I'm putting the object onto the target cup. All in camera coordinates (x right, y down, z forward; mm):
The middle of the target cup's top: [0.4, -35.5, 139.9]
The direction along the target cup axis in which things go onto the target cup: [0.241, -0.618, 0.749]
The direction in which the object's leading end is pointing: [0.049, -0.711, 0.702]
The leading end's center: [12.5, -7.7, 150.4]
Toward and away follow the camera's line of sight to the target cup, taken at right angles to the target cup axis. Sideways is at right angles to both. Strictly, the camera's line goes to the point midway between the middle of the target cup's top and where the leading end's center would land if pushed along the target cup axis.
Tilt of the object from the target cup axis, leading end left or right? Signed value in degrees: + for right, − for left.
-12

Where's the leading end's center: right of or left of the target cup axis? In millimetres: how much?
Right, 21.9 mm

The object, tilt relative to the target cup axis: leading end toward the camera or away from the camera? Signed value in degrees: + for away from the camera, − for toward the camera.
-2

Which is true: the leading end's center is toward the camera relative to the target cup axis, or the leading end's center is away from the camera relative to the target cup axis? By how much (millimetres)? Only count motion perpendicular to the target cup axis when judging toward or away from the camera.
Away, 22.6 mm
